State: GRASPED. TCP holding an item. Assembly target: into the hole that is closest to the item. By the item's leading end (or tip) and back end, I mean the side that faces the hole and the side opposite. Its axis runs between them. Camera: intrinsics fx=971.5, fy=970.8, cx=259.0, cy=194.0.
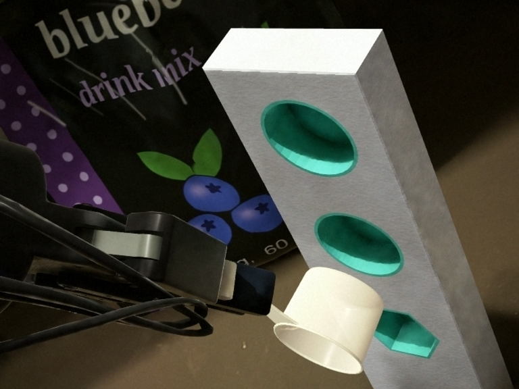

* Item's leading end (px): (345, 288)
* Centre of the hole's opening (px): (358, 245)
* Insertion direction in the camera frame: [0.46, -0.73, 0.51]
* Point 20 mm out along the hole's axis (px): (342, 275)
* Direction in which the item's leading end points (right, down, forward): [0.43, -0.82, 0.39]
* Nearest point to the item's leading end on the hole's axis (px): (343, 273)
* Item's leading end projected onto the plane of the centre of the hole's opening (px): (360, 260)
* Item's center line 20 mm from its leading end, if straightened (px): (329, 318)
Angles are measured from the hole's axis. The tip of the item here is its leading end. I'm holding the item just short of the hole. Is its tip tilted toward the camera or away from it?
Toward the camera.
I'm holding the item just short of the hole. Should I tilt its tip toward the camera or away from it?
Away from the camera.
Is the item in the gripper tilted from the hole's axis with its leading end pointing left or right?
Left
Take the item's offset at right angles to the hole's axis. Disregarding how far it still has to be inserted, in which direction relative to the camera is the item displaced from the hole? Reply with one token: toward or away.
away
